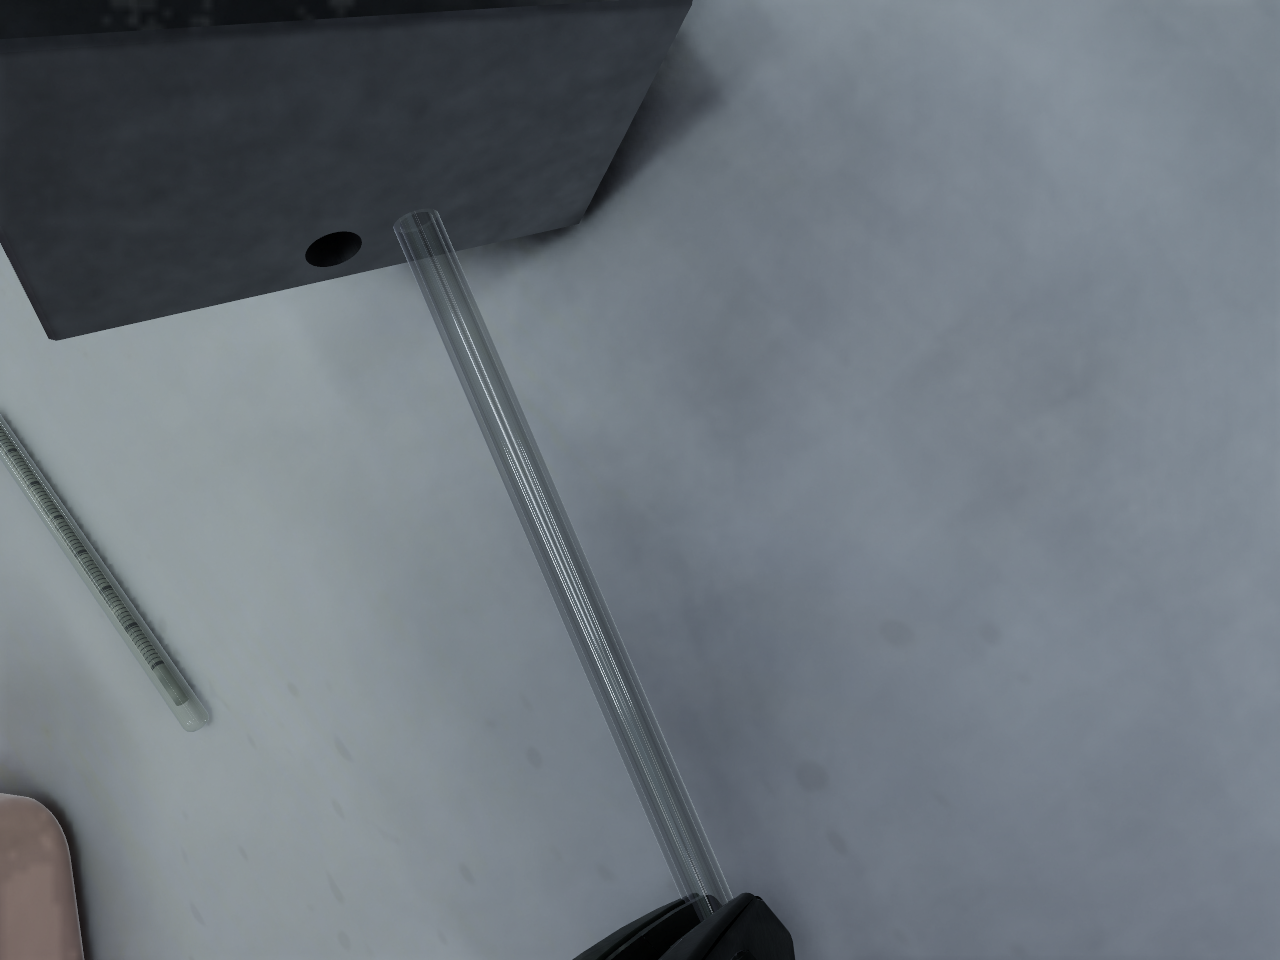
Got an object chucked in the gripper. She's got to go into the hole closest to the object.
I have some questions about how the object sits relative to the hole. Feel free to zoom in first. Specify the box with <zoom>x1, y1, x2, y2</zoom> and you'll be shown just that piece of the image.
<zoom>260, 90, 640, 470</zoom>
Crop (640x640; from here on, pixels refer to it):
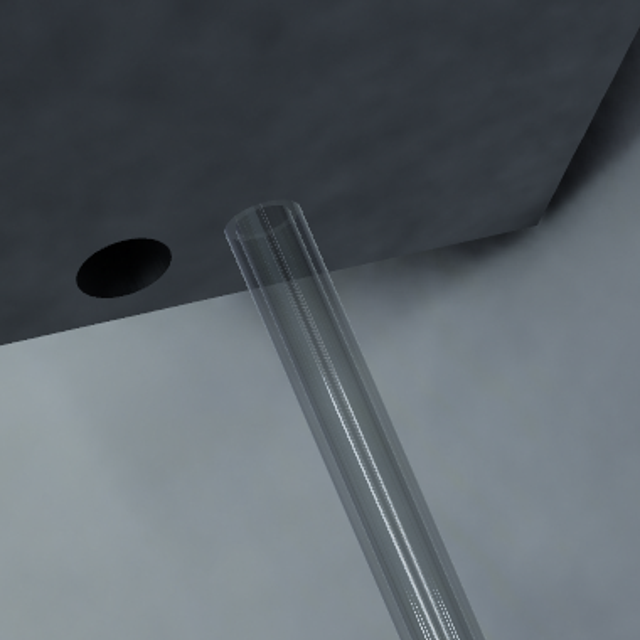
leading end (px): (262, 220)
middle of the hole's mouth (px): (124, 268)
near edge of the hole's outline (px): (109, 244)
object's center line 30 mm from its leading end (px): (403, 548)
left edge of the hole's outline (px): (78, 288)
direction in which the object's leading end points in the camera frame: [-0.40, -0.92, 0.02]
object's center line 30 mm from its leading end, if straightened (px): (420, 528)
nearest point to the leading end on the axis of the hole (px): (137, 295)
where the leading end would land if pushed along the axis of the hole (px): (248, 193)

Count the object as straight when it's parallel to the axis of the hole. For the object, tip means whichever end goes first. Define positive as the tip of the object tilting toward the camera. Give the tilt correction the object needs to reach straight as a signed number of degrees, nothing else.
-8

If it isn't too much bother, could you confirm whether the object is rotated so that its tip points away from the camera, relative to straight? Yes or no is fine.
No

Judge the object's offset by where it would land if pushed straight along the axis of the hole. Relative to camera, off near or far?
Near

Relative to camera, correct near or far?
Far
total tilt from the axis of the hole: 9°
